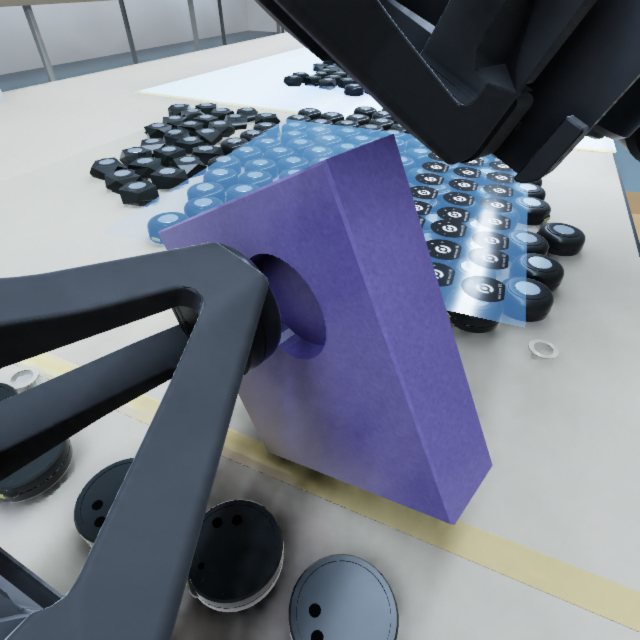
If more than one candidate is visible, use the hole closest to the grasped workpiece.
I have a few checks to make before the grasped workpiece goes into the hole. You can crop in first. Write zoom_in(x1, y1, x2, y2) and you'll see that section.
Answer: zoom_in(120, 120, 420, 420)
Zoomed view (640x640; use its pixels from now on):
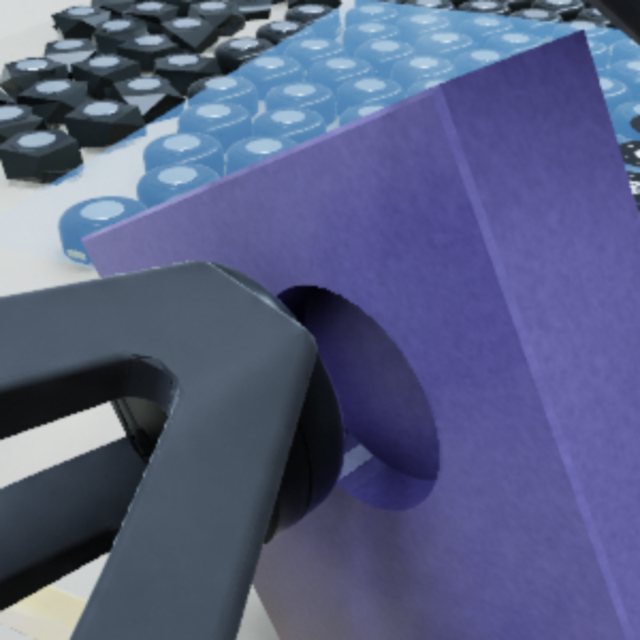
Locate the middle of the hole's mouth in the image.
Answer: (343, 403)
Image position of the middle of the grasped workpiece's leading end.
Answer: (272, 374)
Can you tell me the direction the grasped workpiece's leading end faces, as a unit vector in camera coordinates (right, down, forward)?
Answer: [0.67, -0.46, 0.58]
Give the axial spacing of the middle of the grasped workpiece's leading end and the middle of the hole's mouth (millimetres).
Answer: 10
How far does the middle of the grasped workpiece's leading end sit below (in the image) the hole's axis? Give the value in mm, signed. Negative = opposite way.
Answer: -7
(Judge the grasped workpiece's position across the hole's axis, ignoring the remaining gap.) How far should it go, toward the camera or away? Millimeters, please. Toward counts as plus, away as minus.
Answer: -6 mm
